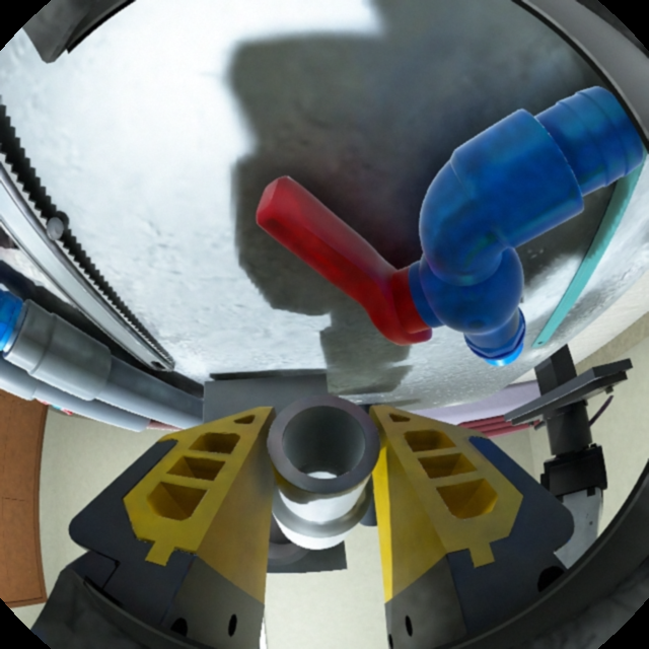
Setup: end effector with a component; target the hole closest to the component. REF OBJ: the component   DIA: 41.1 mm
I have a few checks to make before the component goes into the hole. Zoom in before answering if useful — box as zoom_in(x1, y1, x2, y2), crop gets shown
zoom_in(150, 339, 460, 649)
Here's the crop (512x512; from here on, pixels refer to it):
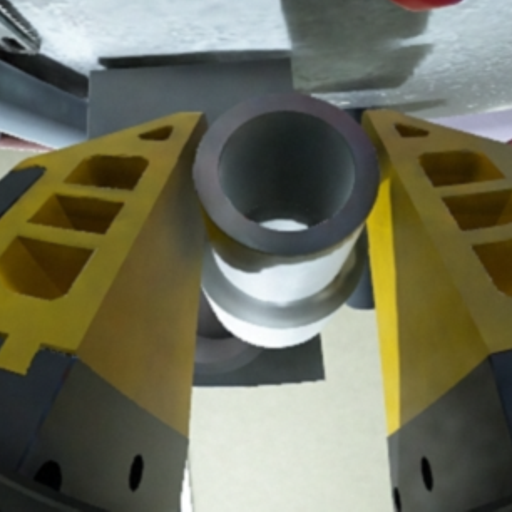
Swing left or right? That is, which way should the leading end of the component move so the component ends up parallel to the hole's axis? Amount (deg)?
2° right
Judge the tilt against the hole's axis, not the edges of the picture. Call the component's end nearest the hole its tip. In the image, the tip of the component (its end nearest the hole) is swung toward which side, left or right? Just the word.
left
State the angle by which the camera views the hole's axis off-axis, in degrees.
14
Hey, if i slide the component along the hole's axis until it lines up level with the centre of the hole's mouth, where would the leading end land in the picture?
(275, 281)
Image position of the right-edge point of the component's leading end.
(341, 284)
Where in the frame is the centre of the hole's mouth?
(200, 306)
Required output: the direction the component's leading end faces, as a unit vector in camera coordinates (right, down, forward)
[-0.05, 0.76, 0.64]
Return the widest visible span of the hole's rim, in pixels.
126
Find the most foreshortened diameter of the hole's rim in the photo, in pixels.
113
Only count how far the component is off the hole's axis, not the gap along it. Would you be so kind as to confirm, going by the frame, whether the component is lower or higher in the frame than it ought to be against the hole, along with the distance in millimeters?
Higher, 10 mm
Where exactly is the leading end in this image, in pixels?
(275, 285)
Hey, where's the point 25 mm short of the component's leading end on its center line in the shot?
(277, 264)
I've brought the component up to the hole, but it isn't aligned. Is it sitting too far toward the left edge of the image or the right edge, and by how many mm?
The right edge, 25 mm
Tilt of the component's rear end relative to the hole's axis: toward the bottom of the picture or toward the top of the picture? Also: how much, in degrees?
22° up
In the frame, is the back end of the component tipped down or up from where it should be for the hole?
up
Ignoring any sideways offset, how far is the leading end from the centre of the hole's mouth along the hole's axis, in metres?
Can't tell exactly from nearly end-on: roughly 0.004 to 0.022 m. A side view would settle it.
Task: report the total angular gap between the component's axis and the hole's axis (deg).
22
